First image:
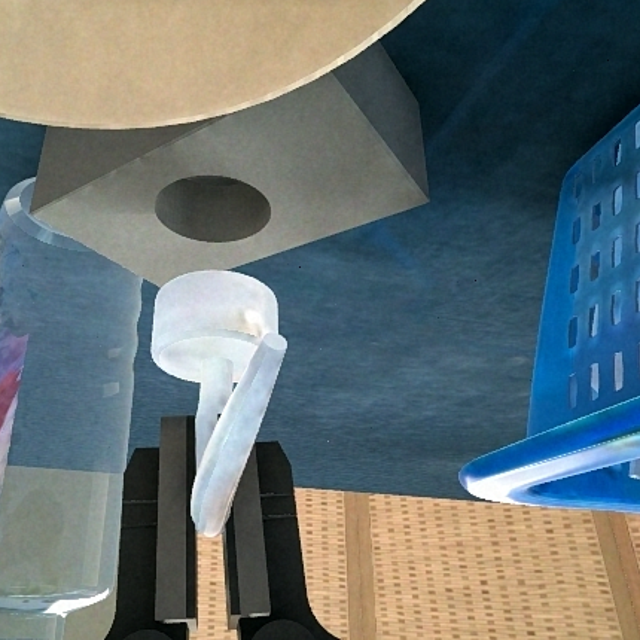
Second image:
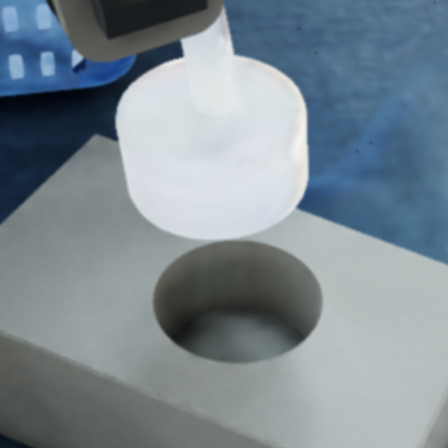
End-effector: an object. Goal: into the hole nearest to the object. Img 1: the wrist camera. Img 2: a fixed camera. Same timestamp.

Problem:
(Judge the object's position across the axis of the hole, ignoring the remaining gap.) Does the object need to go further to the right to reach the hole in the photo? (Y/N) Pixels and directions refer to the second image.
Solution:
Y
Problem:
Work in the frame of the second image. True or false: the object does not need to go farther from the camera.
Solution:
True
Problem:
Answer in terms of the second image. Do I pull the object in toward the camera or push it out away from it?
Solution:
Pull it in toward the camera, 1.2 mm.
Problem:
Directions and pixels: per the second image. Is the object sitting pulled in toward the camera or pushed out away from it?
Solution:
Pushed out away from the camera, 1.2 mm.
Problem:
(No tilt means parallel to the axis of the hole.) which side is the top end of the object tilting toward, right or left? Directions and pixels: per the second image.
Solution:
left
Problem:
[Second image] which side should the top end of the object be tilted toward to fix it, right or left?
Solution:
right
